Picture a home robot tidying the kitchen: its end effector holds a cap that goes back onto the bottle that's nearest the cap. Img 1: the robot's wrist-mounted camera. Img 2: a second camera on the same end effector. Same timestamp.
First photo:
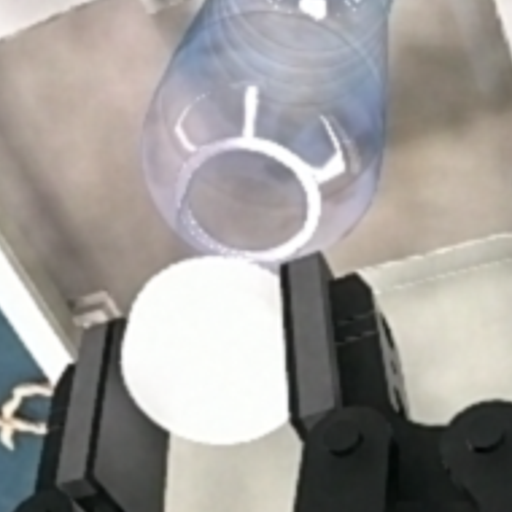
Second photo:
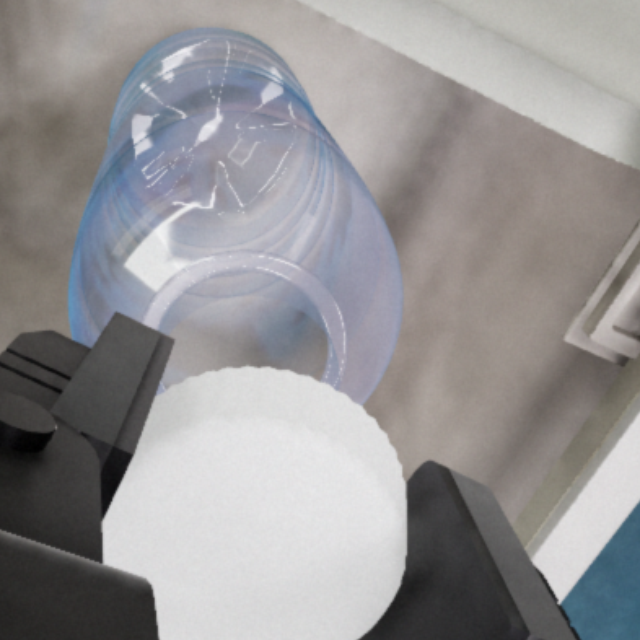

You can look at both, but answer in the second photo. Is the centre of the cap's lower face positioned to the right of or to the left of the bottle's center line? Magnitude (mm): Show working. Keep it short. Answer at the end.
Leading end at (257,497), bottle at (242,355)
Gap along the axis ≈ 41.0 mm
Pushed straight on, it lands at (237,344)
Its miss has a component of 3.8 px left
Scale that way ≈ 6.97 px/mm
Offset = 3.8 / 6.97 = 0.5 mm
=> 0.5 mm left
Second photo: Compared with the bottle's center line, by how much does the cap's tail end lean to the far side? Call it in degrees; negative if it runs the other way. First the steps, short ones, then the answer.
Leading end at (257,497)
10 mm back along its center line: (247,553)
If it were straight, that would be at (263,550)
The difference has a component of 1.1 px to the far side
At about 8.26 px/mm, that's 1.1 / 8.26 = 0.1 mm
Its tail end leans asin(0.1 / 10) = 1° that way, so its leading end points to the near side
=> 1
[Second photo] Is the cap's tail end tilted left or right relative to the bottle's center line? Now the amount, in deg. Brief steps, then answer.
Leading end at (257,497)
10 mm back along its center line: (247,553)
If it were straight, that would be at (263,550)
The difference has a component of 16.5 px left
At about 10.11 px/mm, that's 16.5 / 10.11 = 1.6 mm
Its tail end leans asin(1.6 / 10) = 9° that way, so its leading end points right
=> 9° left
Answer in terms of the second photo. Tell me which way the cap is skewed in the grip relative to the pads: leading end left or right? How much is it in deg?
0°
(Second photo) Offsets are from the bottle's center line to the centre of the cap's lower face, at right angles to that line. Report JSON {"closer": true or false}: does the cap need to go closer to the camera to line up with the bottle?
{"closer": false}
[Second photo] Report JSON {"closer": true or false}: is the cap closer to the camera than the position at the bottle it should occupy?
{"closer": true}
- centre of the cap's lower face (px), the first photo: (219,336)
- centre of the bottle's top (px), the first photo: (246,203)
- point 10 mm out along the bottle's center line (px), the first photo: (238,231)
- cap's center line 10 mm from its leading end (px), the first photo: (213,369)
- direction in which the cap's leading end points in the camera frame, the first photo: [0.05, -0.45, 0.89]
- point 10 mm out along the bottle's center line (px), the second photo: (246,385)
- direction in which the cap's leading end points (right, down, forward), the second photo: [0.12, -0.53, 0.84]
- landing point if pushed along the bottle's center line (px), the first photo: (255,207)
